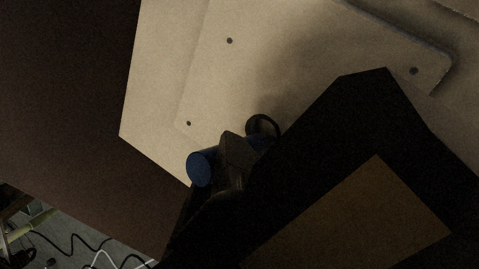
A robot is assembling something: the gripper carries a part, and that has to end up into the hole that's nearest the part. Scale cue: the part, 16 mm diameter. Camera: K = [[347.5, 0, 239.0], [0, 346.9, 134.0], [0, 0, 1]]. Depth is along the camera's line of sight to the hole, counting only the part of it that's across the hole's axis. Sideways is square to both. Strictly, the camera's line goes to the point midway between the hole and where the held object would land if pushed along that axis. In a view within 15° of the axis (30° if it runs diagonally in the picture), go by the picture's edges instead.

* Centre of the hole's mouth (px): (262, 133)
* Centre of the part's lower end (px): (259, 147)
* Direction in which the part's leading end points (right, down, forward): [0.59, -0.17, 0.79]
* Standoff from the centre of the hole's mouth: 4 mm
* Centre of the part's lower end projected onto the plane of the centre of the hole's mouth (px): (262, 144)
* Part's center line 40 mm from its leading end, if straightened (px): (221, 184)
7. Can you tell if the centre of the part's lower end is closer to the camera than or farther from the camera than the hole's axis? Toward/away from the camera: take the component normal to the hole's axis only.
Farther
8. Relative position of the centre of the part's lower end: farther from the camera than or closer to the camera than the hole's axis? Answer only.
Farther
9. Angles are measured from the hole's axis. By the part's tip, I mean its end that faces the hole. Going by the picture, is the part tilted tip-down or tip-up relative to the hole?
tip-down
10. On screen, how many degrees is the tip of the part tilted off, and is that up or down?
14°, down
